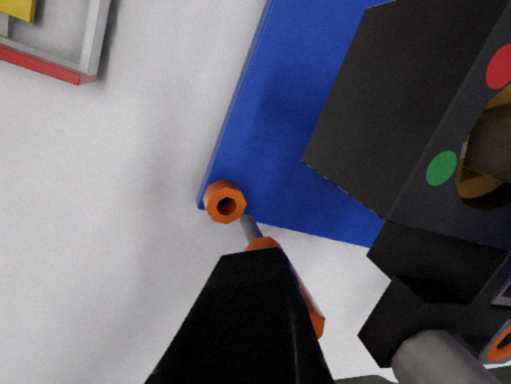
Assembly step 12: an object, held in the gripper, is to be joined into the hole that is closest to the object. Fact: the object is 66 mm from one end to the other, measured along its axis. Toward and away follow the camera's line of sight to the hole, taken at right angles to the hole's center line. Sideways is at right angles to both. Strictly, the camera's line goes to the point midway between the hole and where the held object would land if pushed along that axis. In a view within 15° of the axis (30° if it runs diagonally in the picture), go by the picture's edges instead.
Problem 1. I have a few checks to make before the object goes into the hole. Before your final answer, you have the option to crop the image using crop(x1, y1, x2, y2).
crop(190, 180, 290, 280)
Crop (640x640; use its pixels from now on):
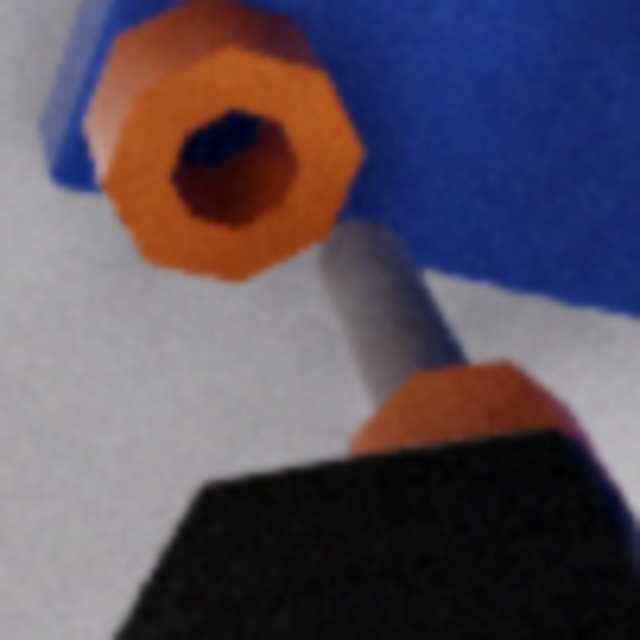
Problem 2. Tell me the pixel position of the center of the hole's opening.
x=235, y=169
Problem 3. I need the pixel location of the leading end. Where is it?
x=348, y=238
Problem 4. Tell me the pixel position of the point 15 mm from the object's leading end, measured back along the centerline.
x=400, y=345
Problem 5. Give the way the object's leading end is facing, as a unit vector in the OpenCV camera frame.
[-0.27, -0.39, 0.88]
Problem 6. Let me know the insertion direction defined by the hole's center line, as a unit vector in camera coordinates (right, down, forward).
[-0.29, -0.40, 0.87]
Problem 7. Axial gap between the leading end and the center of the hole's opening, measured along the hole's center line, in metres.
0.013 m
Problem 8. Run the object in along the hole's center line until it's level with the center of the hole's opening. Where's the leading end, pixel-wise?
x=308, y=161
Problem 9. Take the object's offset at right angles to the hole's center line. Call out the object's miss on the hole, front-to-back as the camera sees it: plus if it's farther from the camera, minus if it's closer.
+2 mm
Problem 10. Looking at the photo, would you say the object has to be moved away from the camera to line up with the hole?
No
